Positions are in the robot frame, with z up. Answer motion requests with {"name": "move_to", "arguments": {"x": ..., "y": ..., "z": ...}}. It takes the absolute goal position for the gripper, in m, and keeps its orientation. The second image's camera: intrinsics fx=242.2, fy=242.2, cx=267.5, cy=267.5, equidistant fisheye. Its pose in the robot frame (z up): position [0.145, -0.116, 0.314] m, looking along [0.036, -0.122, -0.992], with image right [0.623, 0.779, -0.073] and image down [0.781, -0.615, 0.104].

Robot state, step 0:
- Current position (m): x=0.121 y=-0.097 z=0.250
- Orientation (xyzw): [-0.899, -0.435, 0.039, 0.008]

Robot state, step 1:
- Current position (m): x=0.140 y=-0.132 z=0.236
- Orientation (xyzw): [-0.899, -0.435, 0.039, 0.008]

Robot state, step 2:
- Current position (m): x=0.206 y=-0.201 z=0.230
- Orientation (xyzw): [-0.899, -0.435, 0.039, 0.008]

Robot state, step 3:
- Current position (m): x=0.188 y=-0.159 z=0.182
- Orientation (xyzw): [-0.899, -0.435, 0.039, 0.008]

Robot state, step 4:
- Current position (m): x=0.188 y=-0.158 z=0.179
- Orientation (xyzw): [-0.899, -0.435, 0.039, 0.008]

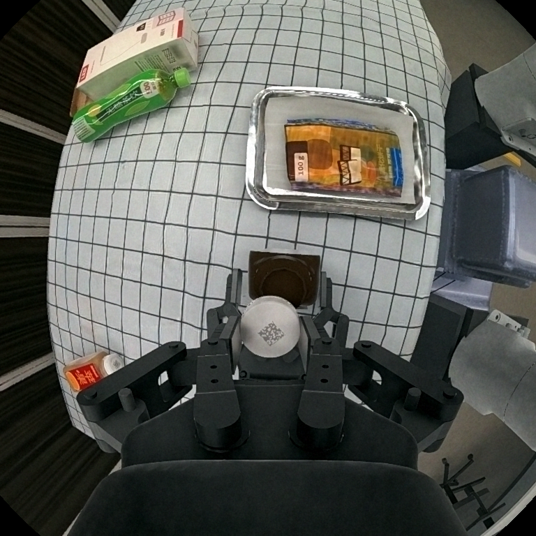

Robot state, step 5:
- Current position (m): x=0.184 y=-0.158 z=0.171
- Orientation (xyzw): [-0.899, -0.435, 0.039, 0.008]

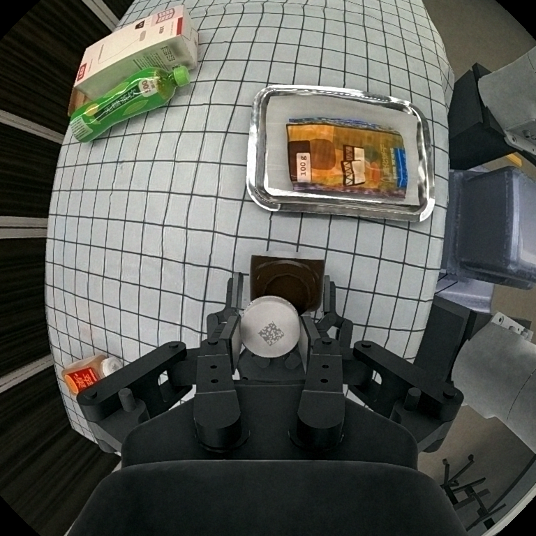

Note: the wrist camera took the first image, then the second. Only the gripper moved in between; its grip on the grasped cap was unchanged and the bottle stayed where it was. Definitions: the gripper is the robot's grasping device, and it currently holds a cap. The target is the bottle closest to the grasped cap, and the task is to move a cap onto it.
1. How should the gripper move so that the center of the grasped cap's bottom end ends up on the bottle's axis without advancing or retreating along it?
{"name": "move_to", "arguments": {"x": 0.177, "y": -0.139, "z": 0.171}}
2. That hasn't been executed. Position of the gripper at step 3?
x=0.188 y=-0.159 z=0.182
